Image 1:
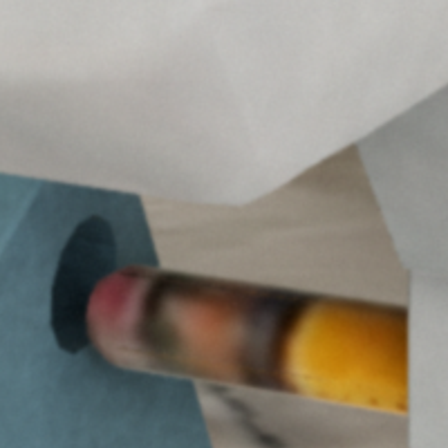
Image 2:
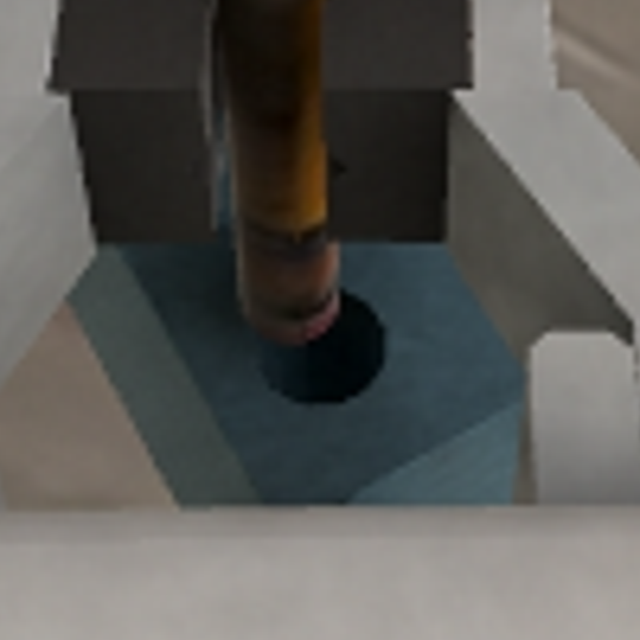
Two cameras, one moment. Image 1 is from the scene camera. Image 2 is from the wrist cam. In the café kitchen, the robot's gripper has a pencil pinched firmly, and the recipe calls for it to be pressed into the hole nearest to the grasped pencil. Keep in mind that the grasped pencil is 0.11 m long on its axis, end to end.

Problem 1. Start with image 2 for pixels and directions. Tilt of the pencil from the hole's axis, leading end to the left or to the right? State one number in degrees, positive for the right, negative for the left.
0

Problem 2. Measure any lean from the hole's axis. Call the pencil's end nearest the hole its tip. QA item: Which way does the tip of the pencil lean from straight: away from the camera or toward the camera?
The tip leans 4° away from the camera.

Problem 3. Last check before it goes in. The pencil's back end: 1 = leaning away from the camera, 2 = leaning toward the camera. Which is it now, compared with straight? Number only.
2

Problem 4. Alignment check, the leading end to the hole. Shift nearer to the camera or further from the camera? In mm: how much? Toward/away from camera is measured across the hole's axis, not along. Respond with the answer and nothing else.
Nearer, 3 mm

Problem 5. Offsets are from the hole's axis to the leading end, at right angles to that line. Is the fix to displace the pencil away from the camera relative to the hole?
No

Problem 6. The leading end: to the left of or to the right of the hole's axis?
Left
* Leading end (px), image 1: (103, 312)
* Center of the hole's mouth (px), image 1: (84, 284)
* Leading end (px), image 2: (291, 310)
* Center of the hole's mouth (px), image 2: (320, 345)
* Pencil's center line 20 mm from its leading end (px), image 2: (284, 179)
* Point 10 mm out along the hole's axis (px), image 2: (317, 277)
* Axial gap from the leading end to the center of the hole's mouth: 1 mm
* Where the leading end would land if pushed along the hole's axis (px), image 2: (291, 314)
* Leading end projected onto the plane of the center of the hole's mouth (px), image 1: (97, 311)

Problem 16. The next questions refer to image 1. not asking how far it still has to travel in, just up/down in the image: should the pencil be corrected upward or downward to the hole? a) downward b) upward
b

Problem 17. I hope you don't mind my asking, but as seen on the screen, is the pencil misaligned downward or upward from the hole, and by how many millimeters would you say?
Downward, 2 mm

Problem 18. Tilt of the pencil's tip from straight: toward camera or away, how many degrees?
Away, 2°

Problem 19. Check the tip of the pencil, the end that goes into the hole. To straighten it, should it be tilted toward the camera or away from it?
Toward the camera
